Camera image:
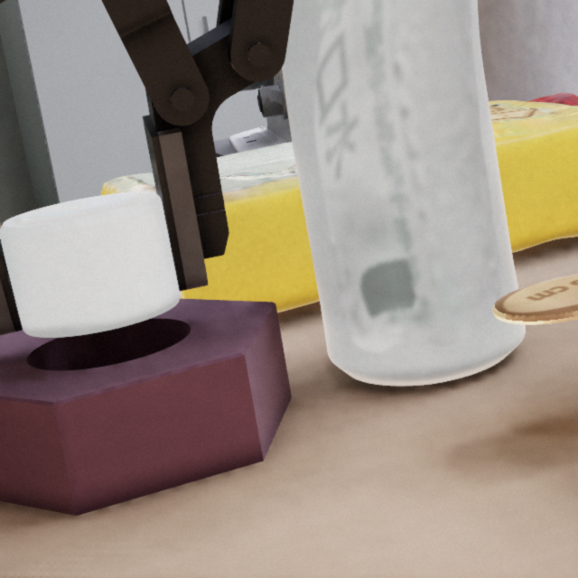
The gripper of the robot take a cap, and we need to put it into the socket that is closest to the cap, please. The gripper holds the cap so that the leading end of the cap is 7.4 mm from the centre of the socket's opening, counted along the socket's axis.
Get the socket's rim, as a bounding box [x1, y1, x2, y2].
[27, 318, 190, 370]
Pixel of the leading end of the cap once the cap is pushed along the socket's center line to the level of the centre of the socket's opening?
[108, 345]
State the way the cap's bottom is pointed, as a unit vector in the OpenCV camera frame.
[0.17, 0.96, 0.21]
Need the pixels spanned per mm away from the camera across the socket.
1.1
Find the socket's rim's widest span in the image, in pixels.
167
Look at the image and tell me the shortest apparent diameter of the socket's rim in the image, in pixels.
41
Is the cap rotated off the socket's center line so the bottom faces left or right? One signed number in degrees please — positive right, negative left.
0
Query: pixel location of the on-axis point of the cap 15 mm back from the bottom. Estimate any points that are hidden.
[89, 251]
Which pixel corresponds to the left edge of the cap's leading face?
[20, 331]
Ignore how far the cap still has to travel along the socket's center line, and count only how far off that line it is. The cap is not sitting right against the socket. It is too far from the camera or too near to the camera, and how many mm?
Too near to the camera, by 2 mm.
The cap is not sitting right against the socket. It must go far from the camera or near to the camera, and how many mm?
Far from the camera, by 2 mm.
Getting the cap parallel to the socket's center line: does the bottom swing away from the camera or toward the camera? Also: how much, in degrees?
1 deg away
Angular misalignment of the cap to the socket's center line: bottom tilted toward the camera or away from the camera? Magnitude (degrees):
1 deg toward
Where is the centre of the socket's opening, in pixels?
[109, 343]
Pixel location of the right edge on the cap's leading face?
[182, 297]
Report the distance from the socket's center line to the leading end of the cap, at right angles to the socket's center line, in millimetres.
2
